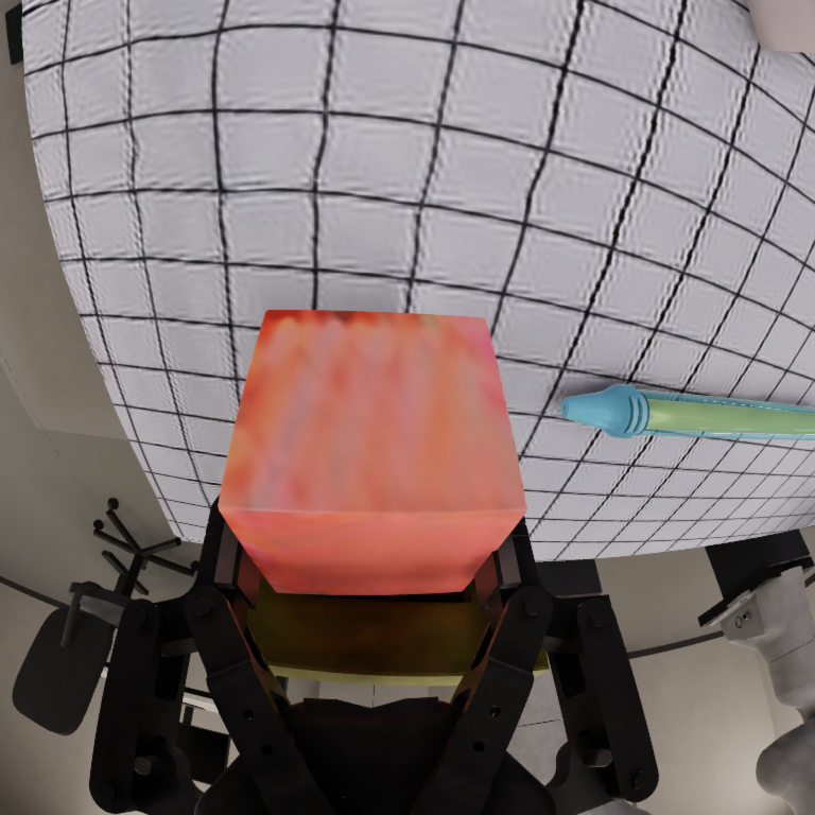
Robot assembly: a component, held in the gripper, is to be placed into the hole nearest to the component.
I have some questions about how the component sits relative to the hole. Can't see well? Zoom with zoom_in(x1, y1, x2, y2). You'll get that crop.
zoom_in(110, 260, 510, 660)
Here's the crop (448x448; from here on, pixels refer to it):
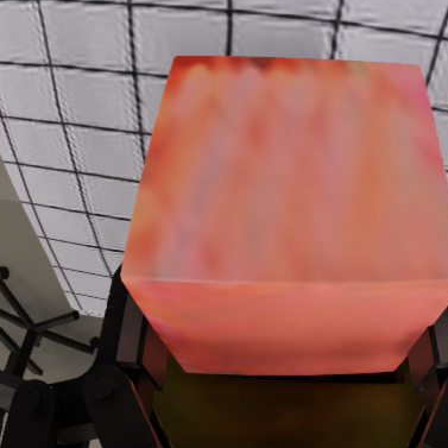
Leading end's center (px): (286, 281)
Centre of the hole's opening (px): (300, 290)
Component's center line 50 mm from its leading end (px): (289, 198)
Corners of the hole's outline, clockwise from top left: (217, 212), (393, 222), (409, 383), (184, 371)
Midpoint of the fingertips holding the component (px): (287, 261)
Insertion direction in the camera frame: [-0.08, 0.74, 0.67]
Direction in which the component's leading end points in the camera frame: [-0.10, 0.65, 0.76]
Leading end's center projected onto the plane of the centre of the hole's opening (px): (286, 290)
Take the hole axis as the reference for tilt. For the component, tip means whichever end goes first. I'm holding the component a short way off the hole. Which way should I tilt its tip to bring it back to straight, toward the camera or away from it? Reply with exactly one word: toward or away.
toward
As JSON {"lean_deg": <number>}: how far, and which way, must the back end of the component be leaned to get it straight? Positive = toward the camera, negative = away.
{"lean_deg": -7}
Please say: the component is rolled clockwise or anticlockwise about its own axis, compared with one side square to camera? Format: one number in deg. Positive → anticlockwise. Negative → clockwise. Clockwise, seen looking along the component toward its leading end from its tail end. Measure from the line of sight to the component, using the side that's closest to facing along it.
2
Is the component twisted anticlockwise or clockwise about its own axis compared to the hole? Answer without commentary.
Anticlockwise
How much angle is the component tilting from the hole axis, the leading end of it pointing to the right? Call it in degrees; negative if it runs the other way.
-1
